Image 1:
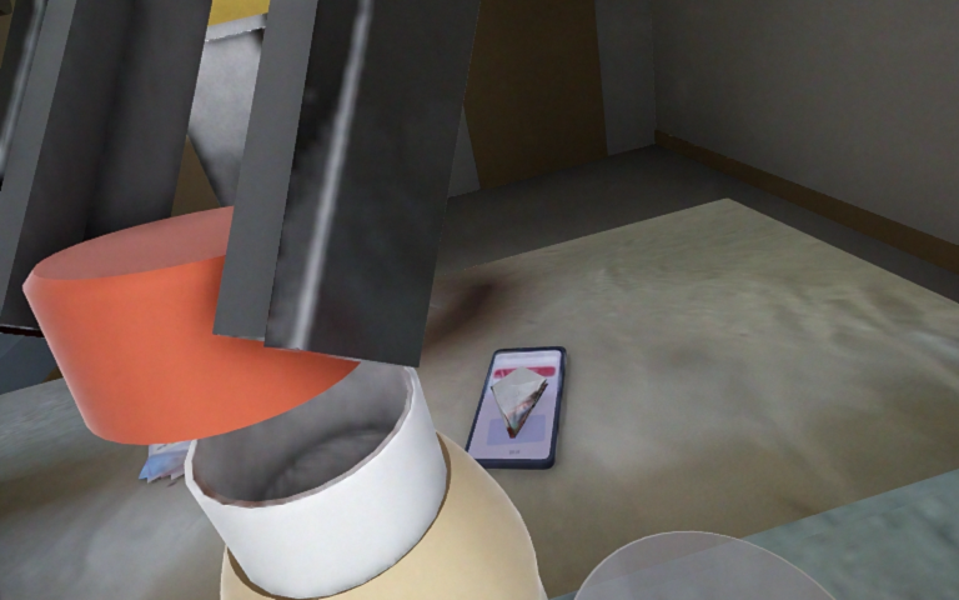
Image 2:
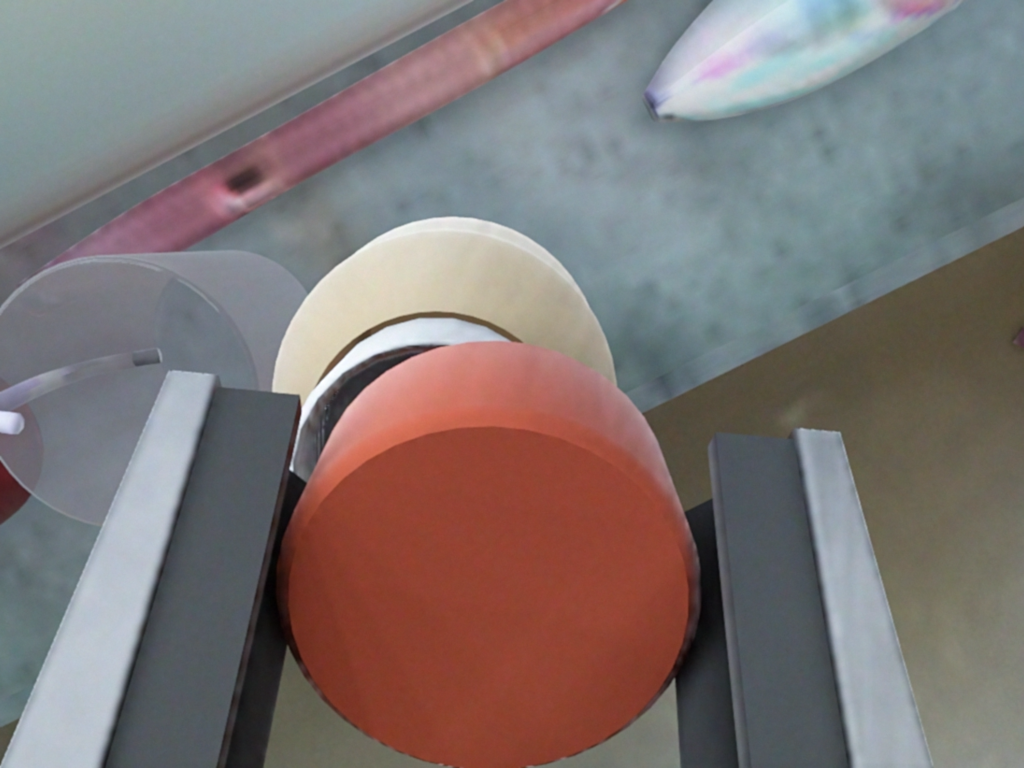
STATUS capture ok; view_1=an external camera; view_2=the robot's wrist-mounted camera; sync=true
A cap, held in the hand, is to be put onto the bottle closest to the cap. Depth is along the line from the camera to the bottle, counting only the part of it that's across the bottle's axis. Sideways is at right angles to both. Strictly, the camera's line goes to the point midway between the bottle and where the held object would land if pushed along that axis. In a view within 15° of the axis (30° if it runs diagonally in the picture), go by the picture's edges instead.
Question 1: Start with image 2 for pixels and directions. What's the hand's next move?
Tilt the cap's back end 9 degrees towards the camera, pivoting on its leading end. Shift the cap 7.7 mm left. Then push it straight on.
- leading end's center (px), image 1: (240, 360)
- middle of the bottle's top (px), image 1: (305, 414)
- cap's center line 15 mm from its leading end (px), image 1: (210, 266)
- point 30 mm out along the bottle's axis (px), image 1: (221, 236)
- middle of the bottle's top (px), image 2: (430, 479)
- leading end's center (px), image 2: (493, 509)
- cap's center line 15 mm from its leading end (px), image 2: (489, 581)
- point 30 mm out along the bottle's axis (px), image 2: (411, 577)
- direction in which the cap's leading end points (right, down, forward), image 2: [0.00, -0.34, 0.94]
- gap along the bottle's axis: 9.9 mm
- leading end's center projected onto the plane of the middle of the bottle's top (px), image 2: (492, 482)
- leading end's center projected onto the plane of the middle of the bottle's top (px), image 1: (266, 410)
